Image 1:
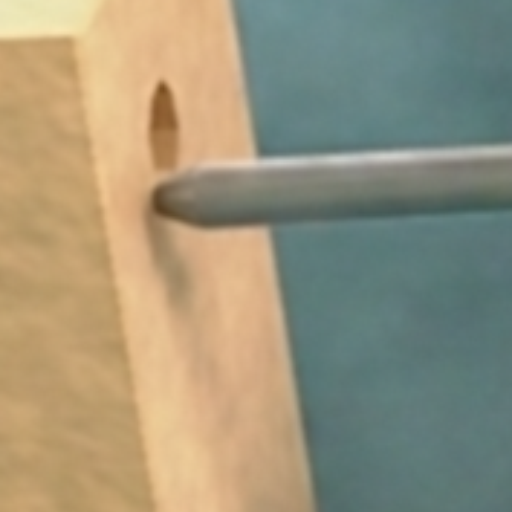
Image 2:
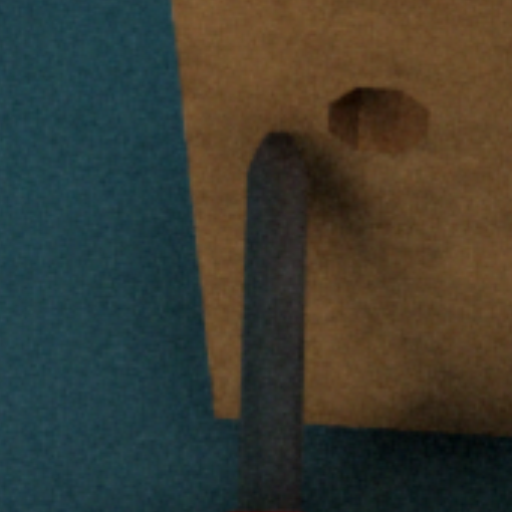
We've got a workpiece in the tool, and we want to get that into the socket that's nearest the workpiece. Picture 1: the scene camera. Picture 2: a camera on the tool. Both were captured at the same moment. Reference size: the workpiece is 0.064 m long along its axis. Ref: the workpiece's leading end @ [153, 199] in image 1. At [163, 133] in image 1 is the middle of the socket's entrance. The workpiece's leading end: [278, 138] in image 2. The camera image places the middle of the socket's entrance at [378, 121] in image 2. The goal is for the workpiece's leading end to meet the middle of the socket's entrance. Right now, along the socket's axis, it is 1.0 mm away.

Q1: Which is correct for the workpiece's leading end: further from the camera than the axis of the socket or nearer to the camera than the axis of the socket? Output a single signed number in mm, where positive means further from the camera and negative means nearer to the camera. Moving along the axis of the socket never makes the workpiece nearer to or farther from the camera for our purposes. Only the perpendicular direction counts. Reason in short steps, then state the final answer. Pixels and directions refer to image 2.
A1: Image 2: leading end at [278, 138], socket at [378, 121]
Image 1: leading end at [153, 199], socket at [163, 133]
Let g be the gap along the axis, d the offset away from image 2's camera, and s the offset to the right in image 2
s ≈ -8.2 mm
In image 2 it looks 2.0 mm out along the axis: 0.8 g + 0.61 d + 0.02 s = 2.0
In image 1 it looks 5.3 mm across the axis (down is positive): 0.92 d - 0.4 s = 5.3
Solving: g = 1.0 mm, d = 2.2 mm
So: 2.2
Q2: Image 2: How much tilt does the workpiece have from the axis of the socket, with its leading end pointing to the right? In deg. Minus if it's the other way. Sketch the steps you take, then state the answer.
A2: Leading end at [278, 138]
30 mm back along its center line: [270, 456]
If it were straight, that would be at [248, 455]
The difference has a component of 22.1 px to the right
At about 12.65 px/mm, that's 22.1 / 12.65 = 1.7 mm
Its tail end leans asin(1.7 / 30) = 3° that way, so its leading end points to the left
So: -3
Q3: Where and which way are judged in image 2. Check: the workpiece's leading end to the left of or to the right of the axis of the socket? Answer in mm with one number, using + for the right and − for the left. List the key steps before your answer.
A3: Leading end at [278, 138], socket at [378, 121]
Gap along the axis ≈ 1.0 mm
Pushed straight in, it lands at [279, 128]
Its miss has a component of 97.9 px to the left
Scale that way ≈ 11.98 px/mm
Offset = 97.9 / 11.98 = 8.2 mm
So: -8.2
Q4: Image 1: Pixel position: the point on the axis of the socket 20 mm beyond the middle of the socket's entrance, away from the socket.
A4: [402, 126]
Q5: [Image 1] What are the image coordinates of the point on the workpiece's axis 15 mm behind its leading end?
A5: [336, 190]
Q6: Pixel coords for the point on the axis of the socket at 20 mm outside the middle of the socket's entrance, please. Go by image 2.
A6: [362, 329]
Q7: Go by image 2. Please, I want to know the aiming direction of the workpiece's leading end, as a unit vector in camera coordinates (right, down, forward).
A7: [0.01, -0.94, 0.33]
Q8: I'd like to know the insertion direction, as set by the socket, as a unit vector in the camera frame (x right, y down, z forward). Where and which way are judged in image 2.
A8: [0.07, -0.94, 0.33]
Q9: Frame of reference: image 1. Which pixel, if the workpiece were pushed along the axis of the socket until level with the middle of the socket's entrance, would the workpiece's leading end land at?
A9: [142, 200]
